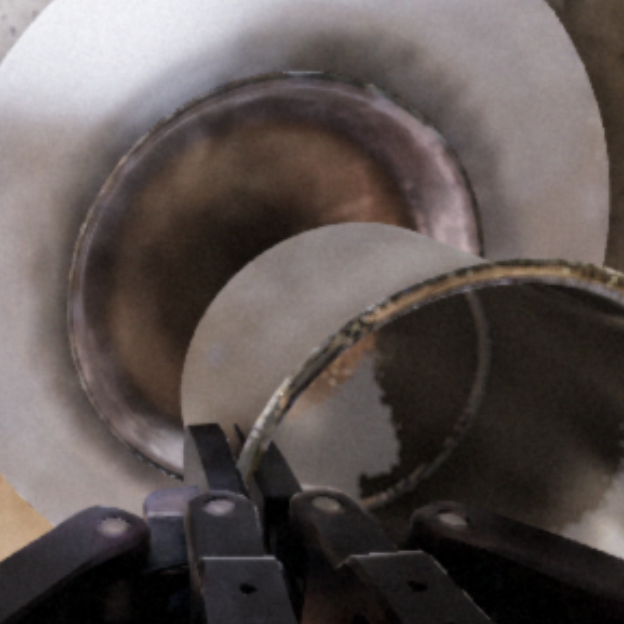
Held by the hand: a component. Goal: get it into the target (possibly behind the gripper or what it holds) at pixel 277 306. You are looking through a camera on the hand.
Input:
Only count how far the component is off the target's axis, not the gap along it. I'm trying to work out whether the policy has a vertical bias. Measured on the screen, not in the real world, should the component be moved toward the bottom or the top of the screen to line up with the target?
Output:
Top

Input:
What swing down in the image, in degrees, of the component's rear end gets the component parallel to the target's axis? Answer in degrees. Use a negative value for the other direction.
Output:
0

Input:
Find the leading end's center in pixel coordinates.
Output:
(333, 381)

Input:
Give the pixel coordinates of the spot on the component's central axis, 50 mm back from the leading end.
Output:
(409, 453)

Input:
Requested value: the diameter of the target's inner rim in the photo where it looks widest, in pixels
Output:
429 px

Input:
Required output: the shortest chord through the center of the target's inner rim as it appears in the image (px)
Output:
378 px

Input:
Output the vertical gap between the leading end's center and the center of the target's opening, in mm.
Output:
24.5 mm

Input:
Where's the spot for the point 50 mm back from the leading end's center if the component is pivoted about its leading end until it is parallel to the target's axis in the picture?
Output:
(413, 452)

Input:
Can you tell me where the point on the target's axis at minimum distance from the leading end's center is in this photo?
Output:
(304, 327)

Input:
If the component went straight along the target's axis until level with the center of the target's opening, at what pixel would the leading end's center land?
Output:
(305, 356)
